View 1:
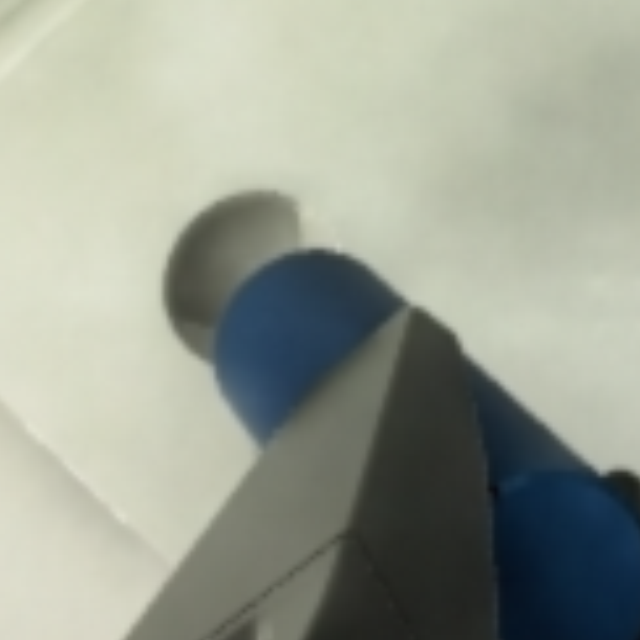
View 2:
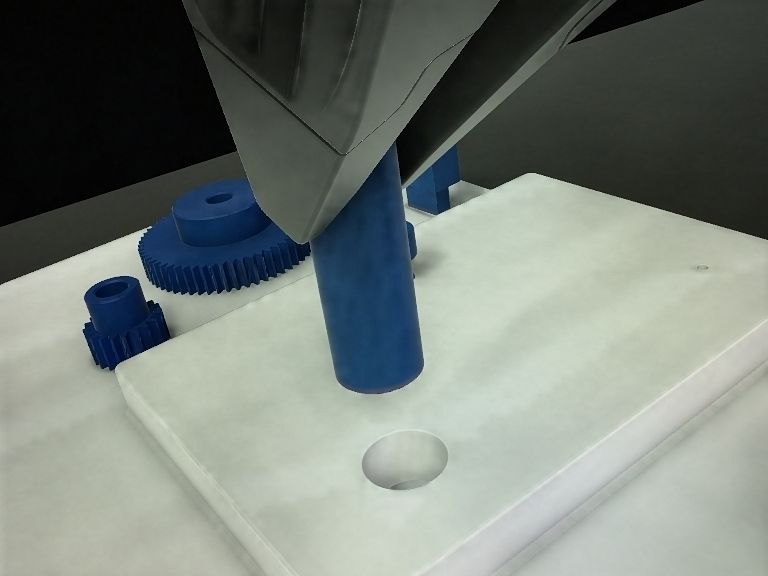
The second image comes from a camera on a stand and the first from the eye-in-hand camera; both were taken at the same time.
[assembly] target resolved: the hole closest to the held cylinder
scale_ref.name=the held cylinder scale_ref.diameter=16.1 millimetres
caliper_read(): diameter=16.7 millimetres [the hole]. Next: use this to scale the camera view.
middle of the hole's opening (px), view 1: (254, 282)
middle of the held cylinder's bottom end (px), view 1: (305, 343)
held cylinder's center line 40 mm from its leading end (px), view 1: (484, 540)
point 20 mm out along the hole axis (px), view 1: (313, 348)
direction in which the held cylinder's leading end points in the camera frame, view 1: [-0.33, -0.13, 0.93]
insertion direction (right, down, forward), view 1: [-0.31, -0.12, 0.94]
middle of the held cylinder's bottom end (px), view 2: (379, 369)
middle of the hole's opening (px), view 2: (404, 458)
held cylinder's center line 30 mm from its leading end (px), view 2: (355, 216)
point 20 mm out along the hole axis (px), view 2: (390, 375)
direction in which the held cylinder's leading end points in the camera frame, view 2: [0.13, 0.87, 0.47]
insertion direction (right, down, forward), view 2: [0.15, 0.86, 0.49]
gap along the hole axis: 22.5 mm
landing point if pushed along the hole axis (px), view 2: (397, 463)
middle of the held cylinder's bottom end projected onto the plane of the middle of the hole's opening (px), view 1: (240, 268)

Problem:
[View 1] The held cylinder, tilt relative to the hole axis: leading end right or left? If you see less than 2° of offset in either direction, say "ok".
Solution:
ok

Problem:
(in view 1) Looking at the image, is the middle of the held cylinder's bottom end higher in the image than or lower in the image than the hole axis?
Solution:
higher

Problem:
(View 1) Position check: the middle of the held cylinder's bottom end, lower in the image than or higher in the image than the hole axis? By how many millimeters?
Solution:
higher, 1.4 mm

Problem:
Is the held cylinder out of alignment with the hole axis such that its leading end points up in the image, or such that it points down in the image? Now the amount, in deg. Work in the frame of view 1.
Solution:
up, 0.8°

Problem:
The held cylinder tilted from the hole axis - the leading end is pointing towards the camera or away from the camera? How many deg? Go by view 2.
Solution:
towards, 1.0°
